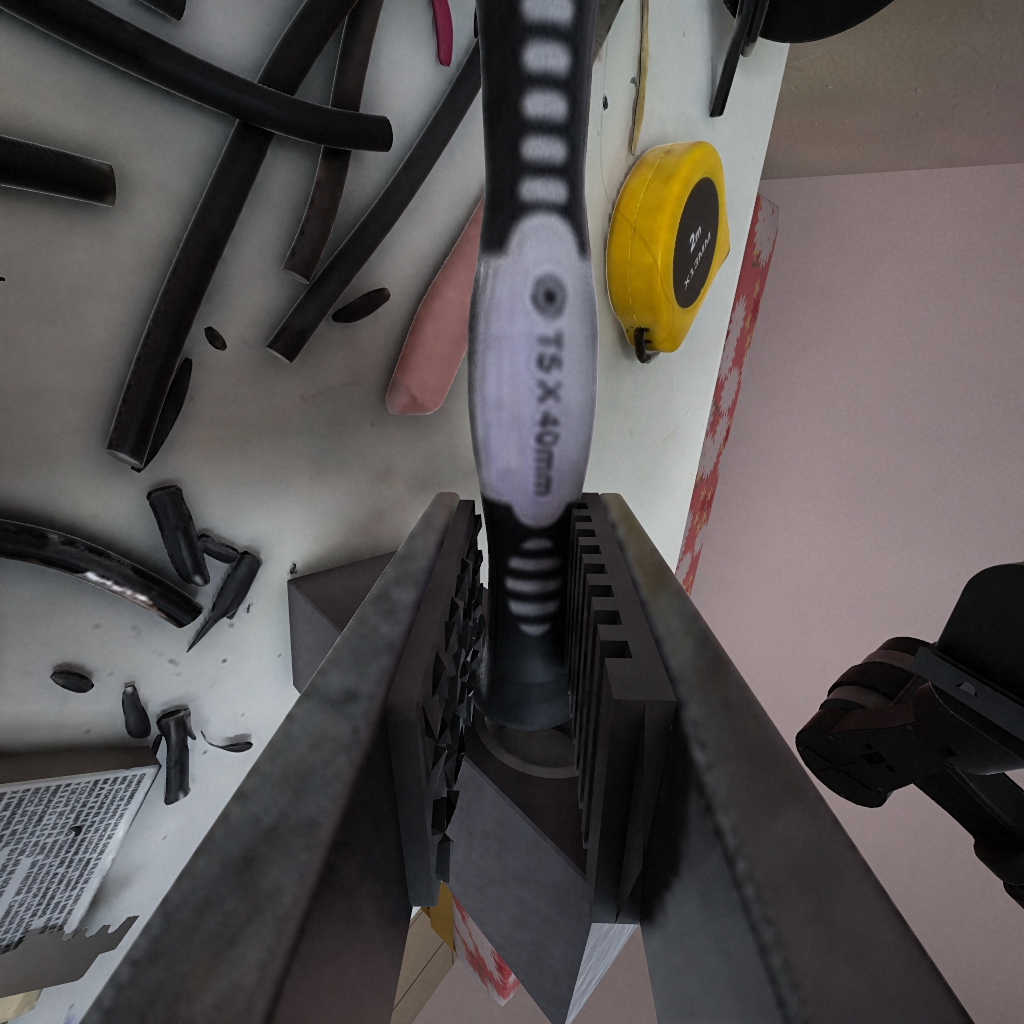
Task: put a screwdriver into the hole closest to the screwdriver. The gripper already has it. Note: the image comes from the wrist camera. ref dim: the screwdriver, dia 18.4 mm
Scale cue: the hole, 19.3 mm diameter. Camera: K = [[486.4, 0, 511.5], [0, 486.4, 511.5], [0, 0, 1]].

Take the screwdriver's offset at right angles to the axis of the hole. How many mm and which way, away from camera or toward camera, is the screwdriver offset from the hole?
1 mm toward the camera.

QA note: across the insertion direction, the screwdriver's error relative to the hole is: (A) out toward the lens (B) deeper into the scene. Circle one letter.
A

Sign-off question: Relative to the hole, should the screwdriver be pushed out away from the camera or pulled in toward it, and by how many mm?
Out away from the camera, 1 mm

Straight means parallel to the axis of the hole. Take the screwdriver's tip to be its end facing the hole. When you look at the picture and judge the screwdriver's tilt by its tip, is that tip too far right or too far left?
The tip is too far right.

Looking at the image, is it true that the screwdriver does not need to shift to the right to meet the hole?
No

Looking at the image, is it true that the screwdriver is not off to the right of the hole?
Yes
